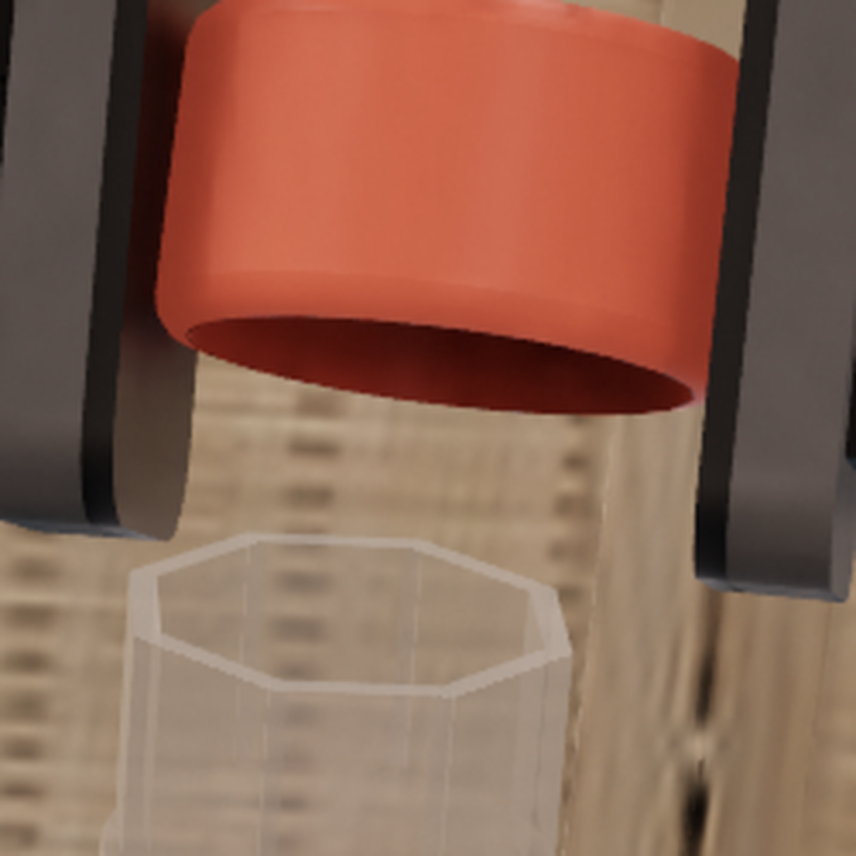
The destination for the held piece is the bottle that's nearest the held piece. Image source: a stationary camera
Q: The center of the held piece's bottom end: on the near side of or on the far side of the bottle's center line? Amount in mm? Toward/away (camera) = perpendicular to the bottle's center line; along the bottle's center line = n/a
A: near side, 3.4 mm

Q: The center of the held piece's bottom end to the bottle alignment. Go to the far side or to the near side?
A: far side

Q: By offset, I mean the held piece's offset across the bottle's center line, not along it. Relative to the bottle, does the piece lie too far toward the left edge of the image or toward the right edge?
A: It lies too far toward the right edge.

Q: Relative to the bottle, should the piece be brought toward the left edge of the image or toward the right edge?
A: It should be brought toward the left edge.

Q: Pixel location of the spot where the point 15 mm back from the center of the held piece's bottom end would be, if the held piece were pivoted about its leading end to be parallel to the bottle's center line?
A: (462, 79)

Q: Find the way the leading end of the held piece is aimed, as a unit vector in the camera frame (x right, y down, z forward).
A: [-0.13, 0.98, -0.13]

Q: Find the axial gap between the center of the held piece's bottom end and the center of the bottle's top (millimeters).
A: 14.7 mm

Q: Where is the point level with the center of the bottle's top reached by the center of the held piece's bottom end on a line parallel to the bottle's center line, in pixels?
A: (417, 639)

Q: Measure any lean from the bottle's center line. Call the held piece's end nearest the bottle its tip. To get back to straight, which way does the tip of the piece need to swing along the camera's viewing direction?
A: Away from the camera

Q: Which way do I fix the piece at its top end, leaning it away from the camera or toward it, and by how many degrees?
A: Toward the camera, 27°

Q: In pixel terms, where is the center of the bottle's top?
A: (349, 610)

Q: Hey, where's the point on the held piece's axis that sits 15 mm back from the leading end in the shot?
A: (475, 76)

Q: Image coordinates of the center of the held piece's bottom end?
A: (439, 367)

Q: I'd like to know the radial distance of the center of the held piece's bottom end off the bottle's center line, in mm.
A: 5.0 mm
